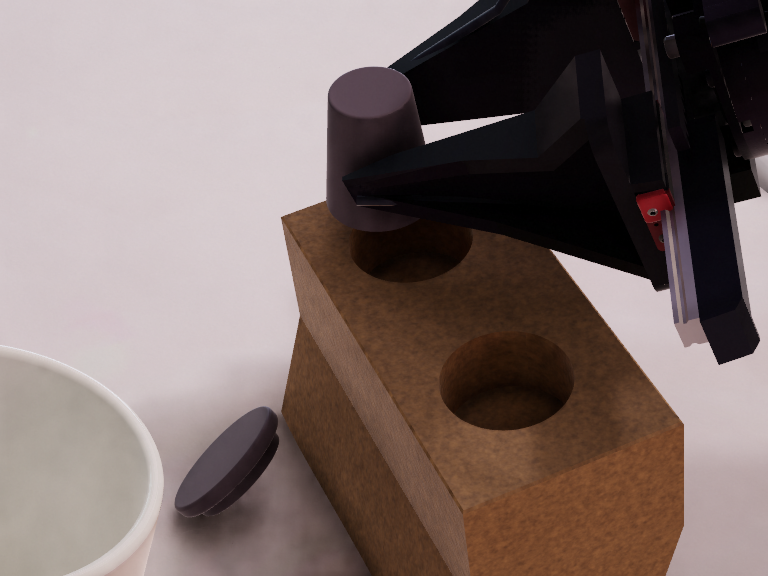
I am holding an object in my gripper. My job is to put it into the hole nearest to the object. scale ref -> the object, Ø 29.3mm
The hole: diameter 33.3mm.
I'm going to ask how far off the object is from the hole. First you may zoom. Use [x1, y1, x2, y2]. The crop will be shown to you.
[260, 10, 540, 290]
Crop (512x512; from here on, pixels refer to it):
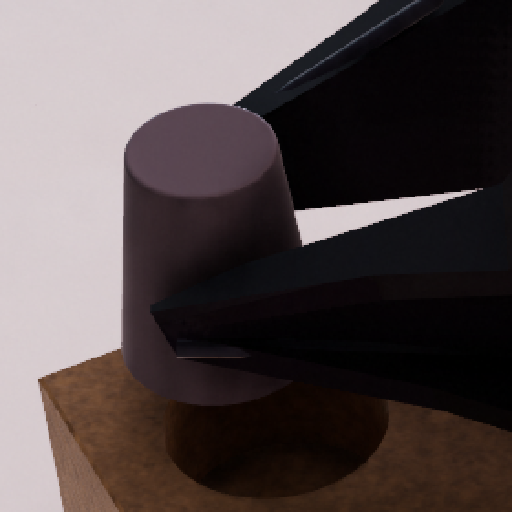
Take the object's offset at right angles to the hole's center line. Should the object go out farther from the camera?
No
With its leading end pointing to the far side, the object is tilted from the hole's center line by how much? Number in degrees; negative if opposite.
0
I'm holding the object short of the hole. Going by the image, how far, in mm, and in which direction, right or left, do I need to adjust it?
6.1 mm, right
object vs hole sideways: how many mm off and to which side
6.1 mm, left
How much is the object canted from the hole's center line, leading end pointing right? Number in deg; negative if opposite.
-1
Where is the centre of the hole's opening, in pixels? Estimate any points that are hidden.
[275, 419]
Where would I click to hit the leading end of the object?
[221, 337]
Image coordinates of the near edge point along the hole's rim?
[286, 497]
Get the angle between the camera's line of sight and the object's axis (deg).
49°
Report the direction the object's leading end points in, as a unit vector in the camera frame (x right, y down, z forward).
[0.08, 0.71, 0.69]
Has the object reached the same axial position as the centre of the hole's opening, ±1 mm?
no
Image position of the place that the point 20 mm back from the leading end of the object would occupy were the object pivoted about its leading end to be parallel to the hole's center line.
[206, 230]
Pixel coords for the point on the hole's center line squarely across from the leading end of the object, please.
[268, 364]
